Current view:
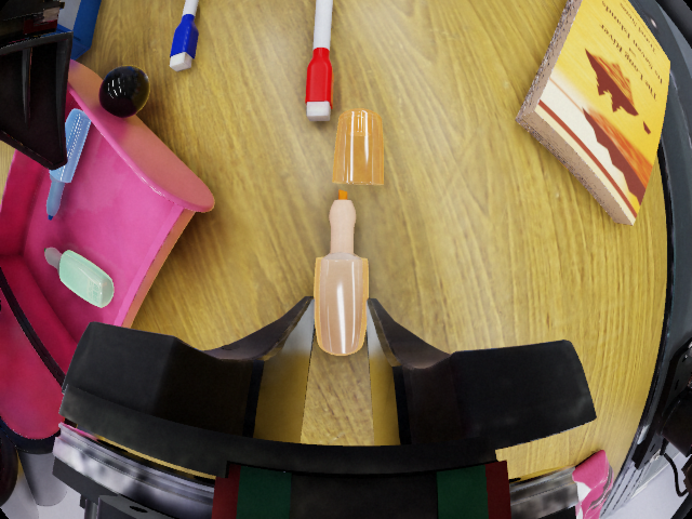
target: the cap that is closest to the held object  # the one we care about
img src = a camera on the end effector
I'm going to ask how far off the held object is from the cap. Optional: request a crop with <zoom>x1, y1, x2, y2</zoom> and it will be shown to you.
<zoom>260, 140, 370, 250</zoom>
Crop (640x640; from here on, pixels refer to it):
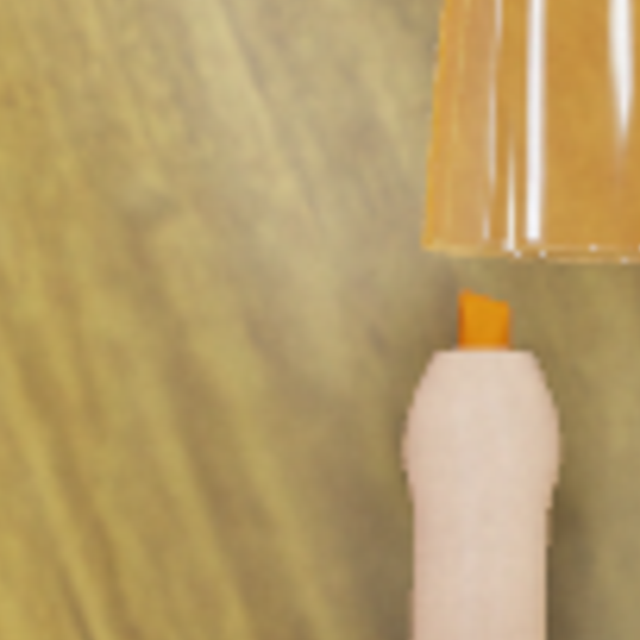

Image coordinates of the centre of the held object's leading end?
[484, 290]

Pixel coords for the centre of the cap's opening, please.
[570, 254]

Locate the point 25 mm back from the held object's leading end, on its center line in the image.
[479, 588]

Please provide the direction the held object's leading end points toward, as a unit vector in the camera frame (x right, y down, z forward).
[0.02, -1.00, -0.09]

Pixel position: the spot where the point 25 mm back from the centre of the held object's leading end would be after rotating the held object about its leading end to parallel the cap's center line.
[474, 586]
